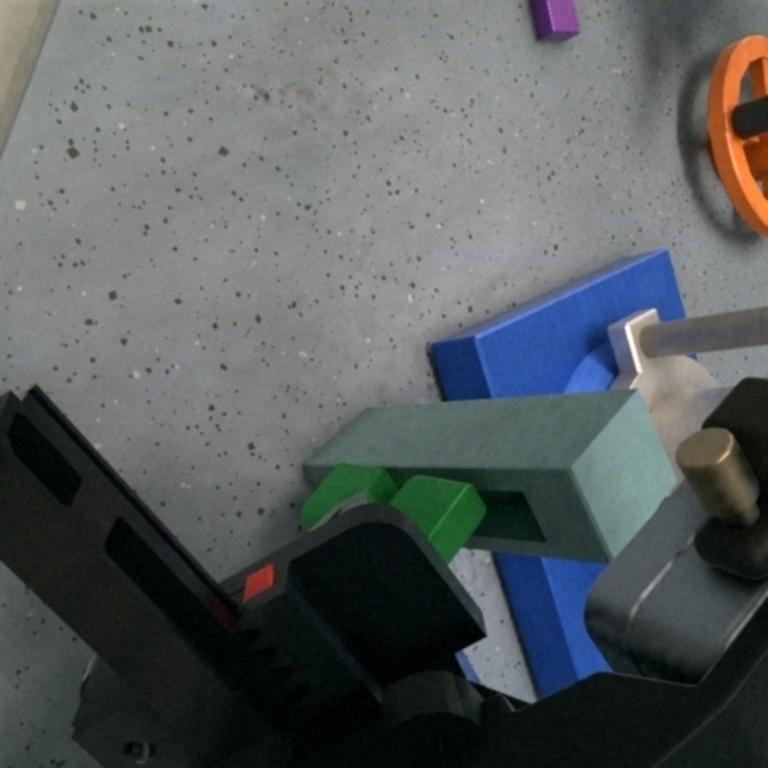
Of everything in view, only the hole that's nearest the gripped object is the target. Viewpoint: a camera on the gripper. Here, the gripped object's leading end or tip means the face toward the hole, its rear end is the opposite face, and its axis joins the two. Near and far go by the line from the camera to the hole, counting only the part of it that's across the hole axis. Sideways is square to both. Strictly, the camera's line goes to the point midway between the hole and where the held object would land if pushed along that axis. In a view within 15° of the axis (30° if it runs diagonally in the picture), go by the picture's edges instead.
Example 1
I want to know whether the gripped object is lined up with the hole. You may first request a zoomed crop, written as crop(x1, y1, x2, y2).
crop(220, 170, 680, 630)
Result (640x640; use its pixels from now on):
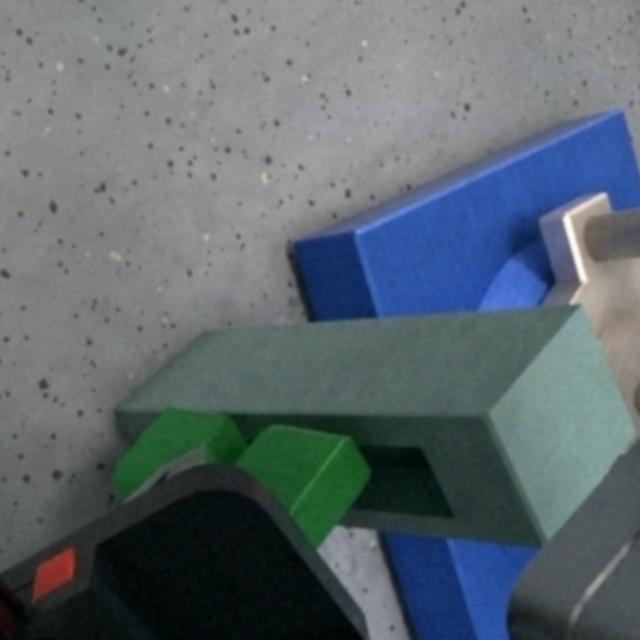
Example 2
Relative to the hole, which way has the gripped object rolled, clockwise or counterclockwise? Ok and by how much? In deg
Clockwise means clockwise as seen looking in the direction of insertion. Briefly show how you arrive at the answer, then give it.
Across its leading end, its midline runs from (251, 415) to (277, 454)
Matched to the hole, that would run from (250, 415) to (279, 455)
So it's rolled about 6° clockwise
So: clockwise, 6°
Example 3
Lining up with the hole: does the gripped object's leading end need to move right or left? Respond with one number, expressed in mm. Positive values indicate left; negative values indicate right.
-12.8
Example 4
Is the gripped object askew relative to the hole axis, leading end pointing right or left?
left
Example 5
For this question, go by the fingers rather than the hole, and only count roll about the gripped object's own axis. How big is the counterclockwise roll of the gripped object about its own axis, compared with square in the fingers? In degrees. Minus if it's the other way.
-6
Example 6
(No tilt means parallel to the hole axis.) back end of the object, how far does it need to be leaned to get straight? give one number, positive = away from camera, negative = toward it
-7°
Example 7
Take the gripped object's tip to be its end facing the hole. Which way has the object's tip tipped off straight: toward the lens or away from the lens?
Toward the lens, by 7°.
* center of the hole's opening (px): (326, 475)
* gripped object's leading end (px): (264, 435)
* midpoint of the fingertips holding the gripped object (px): (193, 486)
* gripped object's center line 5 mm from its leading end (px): (248, 455)
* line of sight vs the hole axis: 58°
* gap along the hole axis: 2.4 mm
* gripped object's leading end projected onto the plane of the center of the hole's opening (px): (273, 427)
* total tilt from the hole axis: 9°
